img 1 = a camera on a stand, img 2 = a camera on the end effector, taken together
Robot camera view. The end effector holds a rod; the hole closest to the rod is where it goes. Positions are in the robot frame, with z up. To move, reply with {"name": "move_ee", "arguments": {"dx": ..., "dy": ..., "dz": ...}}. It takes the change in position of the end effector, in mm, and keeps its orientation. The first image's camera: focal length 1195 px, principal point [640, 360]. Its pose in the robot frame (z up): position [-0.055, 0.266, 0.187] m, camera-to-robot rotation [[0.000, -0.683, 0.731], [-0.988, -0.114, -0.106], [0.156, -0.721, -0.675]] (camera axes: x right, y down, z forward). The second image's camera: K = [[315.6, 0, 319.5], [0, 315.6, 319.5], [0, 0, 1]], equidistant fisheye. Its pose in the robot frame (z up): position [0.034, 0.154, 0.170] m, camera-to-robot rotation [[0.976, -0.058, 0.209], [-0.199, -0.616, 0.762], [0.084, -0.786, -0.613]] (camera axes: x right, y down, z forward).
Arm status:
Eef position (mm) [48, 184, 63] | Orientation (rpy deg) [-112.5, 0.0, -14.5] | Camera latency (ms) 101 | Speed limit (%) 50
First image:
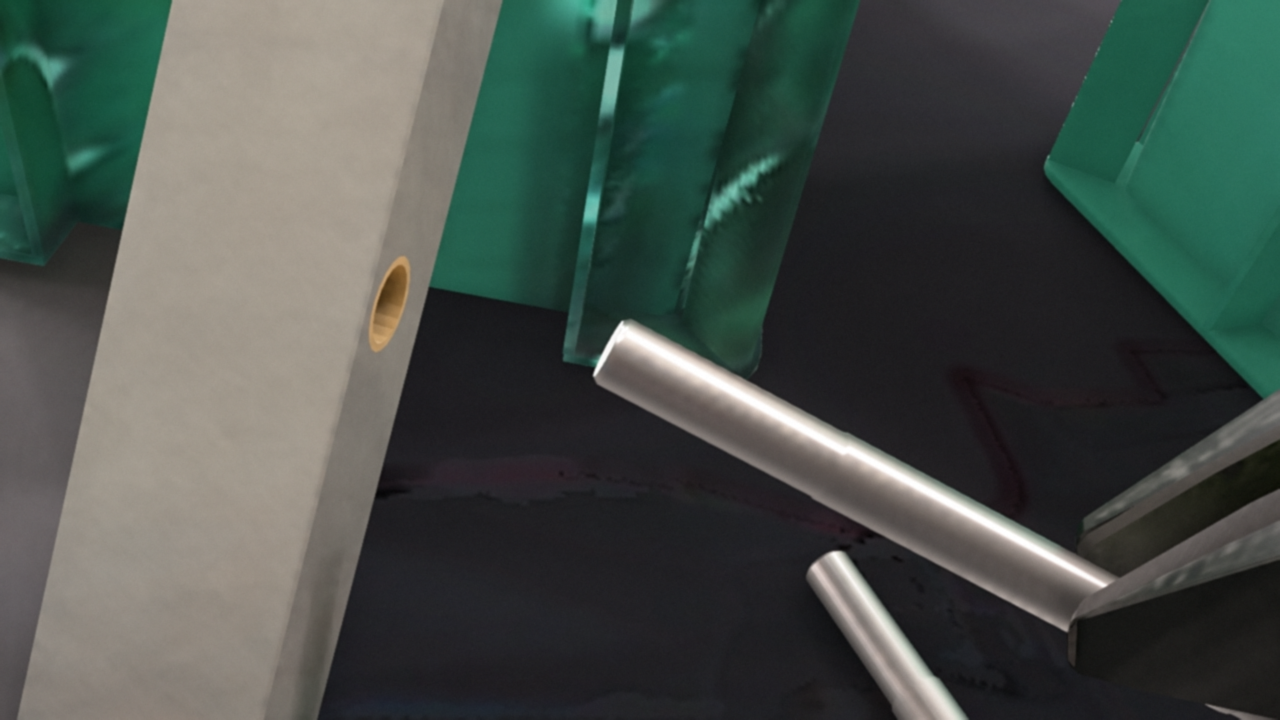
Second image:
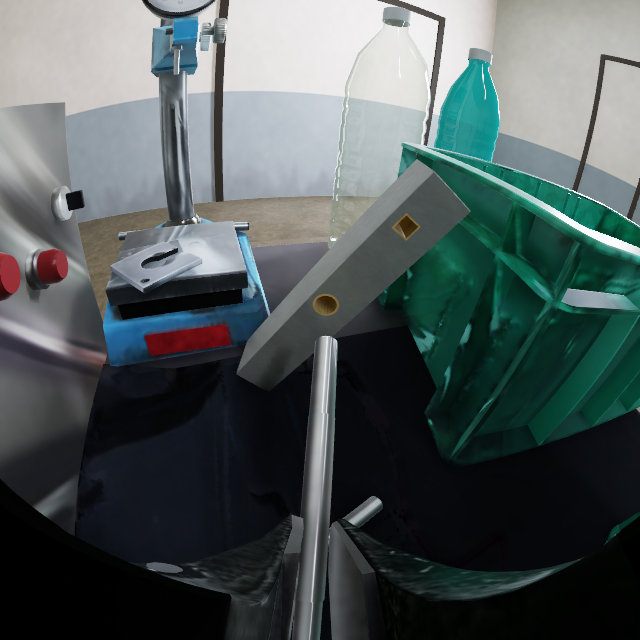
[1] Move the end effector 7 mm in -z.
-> {"name": "move_ee", "arguments": {"dx": 0, "dy": 0, "dz": -7}}
